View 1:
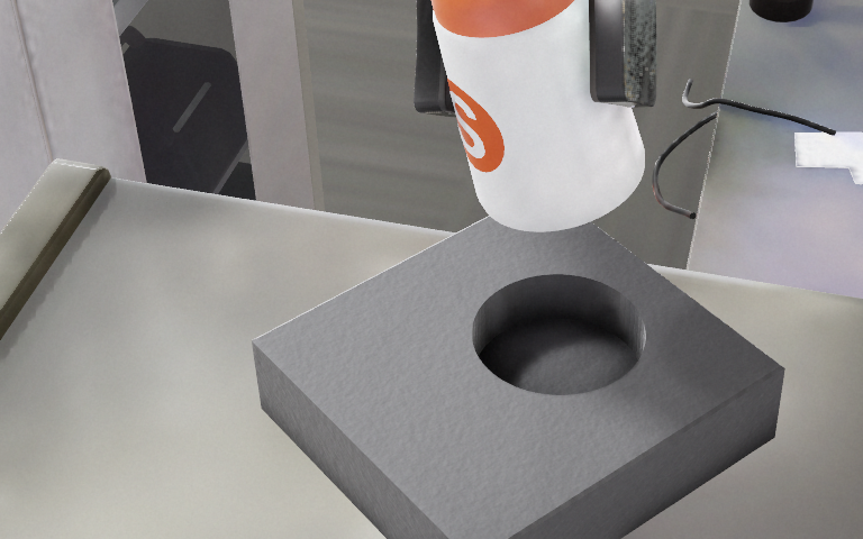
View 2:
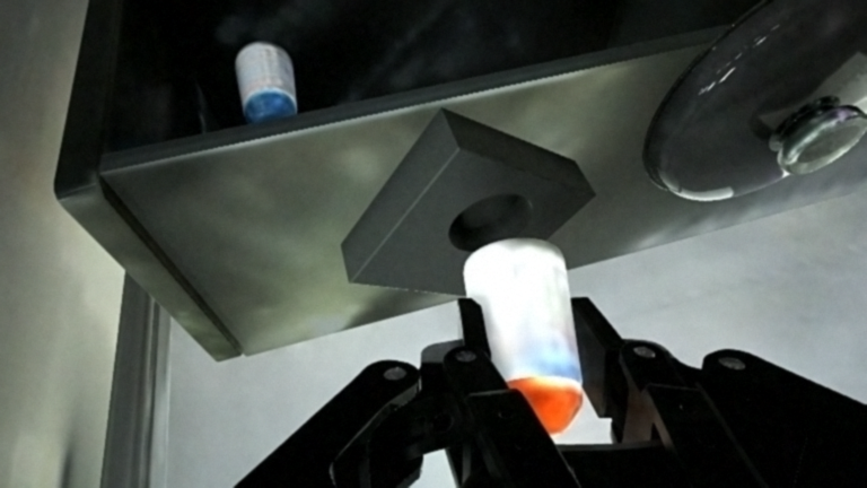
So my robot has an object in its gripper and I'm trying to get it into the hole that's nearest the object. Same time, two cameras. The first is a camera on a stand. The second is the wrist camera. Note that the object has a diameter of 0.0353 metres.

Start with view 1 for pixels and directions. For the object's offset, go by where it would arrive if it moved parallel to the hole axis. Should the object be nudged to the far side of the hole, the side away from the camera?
No
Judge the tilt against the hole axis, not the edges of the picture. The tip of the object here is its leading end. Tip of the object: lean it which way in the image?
Left
